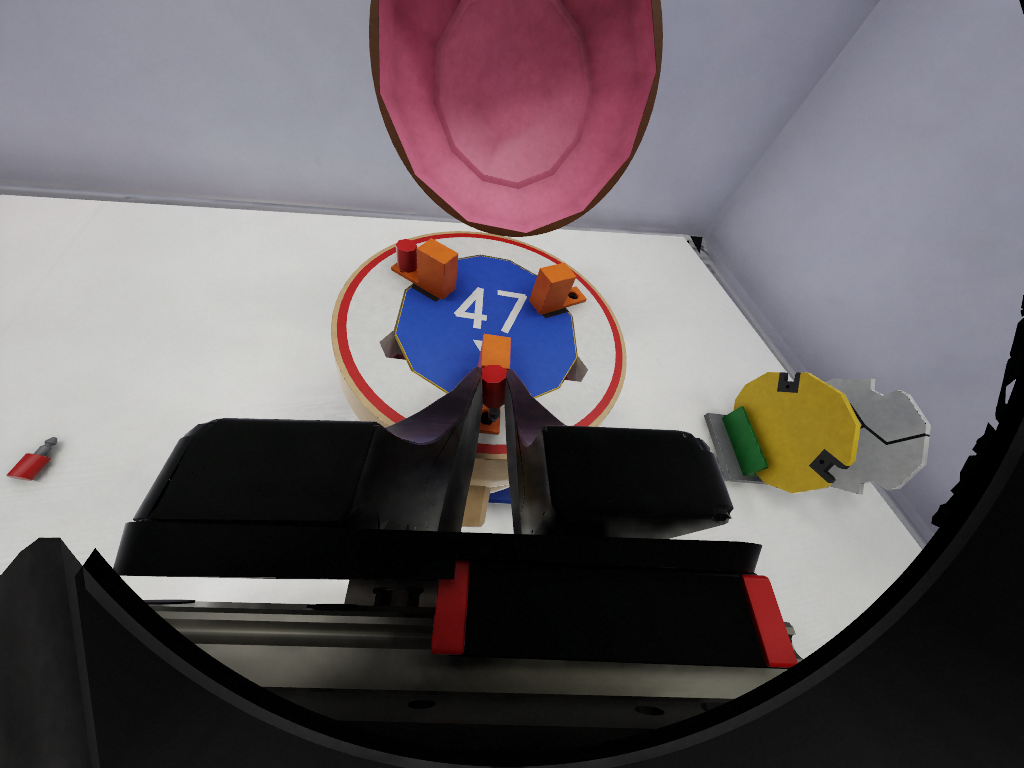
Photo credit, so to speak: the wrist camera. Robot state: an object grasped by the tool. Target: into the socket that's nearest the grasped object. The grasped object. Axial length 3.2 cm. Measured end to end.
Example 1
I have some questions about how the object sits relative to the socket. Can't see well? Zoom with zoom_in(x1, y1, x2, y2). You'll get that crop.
zoom_in(430, 370, 530, 470)
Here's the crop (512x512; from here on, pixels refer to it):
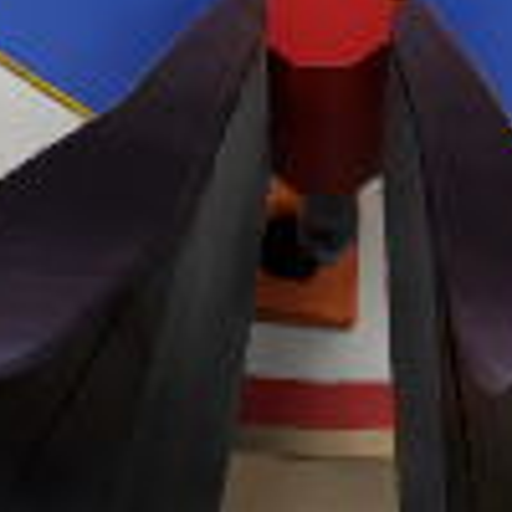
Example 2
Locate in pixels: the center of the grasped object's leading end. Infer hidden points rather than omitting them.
[328, 255]
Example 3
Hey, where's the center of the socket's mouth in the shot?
[290, 242]
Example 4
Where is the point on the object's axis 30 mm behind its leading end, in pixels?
[325, 29]
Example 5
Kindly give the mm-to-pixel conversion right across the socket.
9.9
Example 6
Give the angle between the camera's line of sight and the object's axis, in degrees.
41 degrees
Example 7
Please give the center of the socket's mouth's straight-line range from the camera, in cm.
17.2 cm
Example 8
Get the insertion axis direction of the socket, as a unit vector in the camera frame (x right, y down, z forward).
[-0.20, 0.53, 0.82]
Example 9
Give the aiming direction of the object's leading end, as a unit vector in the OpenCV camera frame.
[-0.03, 0.73, 0.68]
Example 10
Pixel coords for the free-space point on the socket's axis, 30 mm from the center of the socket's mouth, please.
[339, 87]
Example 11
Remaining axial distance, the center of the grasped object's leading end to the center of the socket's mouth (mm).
3.3 mm
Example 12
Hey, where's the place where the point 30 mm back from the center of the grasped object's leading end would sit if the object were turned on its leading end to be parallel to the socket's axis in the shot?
[385, 99]
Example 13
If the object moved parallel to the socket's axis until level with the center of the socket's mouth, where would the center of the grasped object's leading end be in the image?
[323, 270]
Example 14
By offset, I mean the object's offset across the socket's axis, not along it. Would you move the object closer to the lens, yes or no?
No
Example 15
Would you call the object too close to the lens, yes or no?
Yes
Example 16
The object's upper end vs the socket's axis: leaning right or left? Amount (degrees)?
Left, 13 degrees
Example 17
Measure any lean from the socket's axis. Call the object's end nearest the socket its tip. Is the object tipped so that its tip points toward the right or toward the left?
Its tip points toward the right.
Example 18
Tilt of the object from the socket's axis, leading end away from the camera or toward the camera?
Toward
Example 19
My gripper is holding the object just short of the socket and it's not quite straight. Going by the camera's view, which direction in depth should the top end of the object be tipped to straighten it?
Toward the camera
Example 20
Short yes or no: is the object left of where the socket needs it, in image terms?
No
